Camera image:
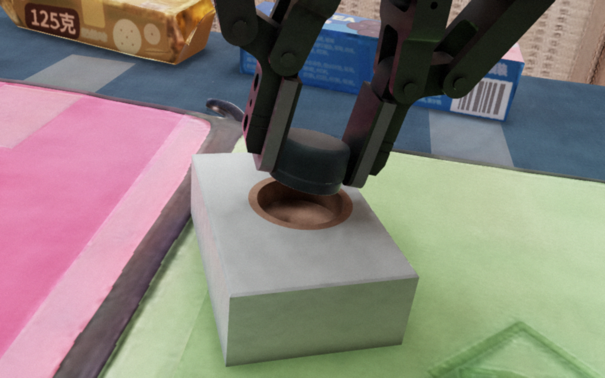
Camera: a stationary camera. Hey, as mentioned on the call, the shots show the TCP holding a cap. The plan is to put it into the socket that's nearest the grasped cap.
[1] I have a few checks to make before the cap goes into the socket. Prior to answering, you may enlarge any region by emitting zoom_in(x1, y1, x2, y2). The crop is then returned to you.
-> zoom_in(240, 80, 410, 250)
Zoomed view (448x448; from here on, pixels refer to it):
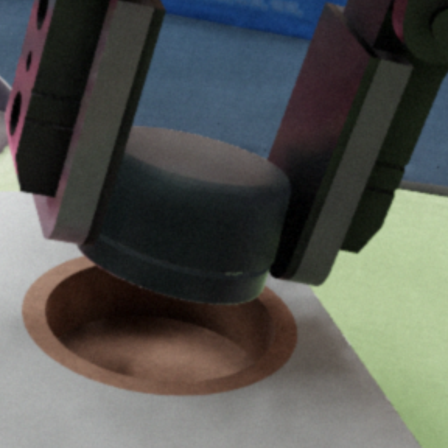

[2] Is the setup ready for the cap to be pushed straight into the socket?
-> No. Tilt the cap's top 7° left and 11° toward the camera, pivoting on its bottom. Then slide it straight in.

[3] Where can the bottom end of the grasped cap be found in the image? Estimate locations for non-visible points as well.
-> (168, 267)

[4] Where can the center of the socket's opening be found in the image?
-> (160, 317)

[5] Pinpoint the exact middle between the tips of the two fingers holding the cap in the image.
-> (187, 198)

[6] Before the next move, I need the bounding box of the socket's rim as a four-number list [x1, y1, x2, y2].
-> [45, 260, 273, 381]

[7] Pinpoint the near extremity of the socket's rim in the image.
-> (152, 380)

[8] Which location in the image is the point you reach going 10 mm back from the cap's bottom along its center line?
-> (184, 204)

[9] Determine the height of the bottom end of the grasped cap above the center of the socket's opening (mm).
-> 8.6

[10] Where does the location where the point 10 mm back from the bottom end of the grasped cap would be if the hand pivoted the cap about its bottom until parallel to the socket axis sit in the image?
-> (175, 208)

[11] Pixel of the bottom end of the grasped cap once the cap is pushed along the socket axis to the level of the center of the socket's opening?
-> (162, 315)
